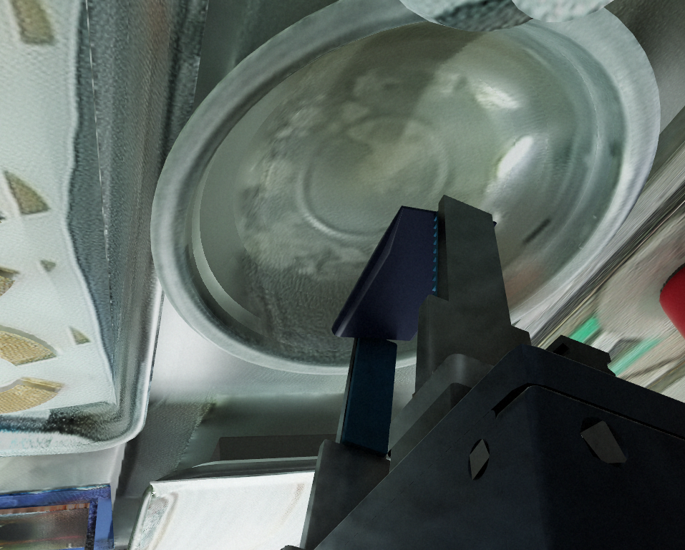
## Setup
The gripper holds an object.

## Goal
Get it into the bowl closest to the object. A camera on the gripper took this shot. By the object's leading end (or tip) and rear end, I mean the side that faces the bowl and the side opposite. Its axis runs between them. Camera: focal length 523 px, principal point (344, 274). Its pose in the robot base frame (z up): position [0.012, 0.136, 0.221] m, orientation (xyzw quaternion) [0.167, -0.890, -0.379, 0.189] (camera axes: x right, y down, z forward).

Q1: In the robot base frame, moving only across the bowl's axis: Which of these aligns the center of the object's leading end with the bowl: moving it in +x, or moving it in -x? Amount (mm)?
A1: -x, 18.6 mm

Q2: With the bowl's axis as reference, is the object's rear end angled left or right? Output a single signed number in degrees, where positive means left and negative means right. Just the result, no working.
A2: 1

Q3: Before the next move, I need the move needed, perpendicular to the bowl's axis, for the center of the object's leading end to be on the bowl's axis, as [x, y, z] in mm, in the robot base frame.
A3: [-18.6, 3.7, 0.0]

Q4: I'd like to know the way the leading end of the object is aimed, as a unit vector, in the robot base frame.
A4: [-0.02, -0.02, -1.00]

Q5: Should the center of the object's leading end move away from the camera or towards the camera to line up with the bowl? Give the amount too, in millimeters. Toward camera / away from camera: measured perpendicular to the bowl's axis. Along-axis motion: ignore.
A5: Away, 16.0 mm

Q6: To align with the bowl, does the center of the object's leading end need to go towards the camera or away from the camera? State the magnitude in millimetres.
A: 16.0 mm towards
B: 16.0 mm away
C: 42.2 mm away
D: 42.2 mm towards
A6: B

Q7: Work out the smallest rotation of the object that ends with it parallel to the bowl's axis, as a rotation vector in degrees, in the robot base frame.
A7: [1, -1, 0]

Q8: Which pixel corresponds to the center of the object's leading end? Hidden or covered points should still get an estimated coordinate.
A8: (401, 280)

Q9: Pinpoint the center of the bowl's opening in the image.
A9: (414, 241)

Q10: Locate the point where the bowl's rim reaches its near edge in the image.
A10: (342, 46)

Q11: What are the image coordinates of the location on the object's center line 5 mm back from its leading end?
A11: (405, 290)

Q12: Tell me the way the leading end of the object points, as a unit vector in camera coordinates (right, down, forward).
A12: [-0.19, -0.75, 0.64]

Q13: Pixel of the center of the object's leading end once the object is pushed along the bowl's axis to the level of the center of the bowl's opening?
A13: (381, 226)

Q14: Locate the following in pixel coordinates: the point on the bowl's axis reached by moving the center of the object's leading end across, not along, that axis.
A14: (436, 293)
